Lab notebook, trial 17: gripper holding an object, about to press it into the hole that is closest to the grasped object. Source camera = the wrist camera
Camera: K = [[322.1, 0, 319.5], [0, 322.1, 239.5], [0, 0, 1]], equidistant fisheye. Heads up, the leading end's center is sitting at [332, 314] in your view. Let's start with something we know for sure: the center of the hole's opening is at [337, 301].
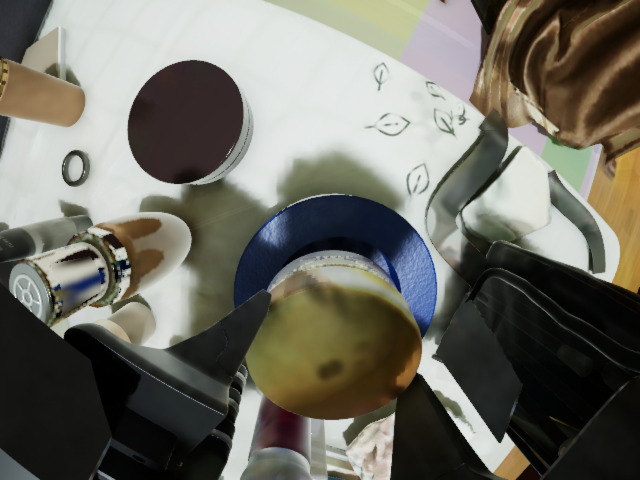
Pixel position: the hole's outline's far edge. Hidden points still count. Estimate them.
[348, 357]
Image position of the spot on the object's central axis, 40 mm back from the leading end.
[334, 367]
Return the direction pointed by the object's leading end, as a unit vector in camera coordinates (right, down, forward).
[0.00, -0.31, 0.95]
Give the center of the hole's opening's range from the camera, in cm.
17.8 cm
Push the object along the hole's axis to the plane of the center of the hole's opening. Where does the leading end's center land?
[329, 301]
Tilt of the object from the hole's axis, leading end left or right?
right
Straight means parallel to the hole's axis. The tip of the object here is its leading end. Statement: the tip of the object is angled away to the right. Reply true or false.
true
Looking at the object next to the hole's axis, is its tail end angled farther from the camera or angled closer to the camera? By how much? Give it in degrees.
farther, 8.7°
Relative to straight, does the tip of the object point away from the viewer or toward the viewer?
toward
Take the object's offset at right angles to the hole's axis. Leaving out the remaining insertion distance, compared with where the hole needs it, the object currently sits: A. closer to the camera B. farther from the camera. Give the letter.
A
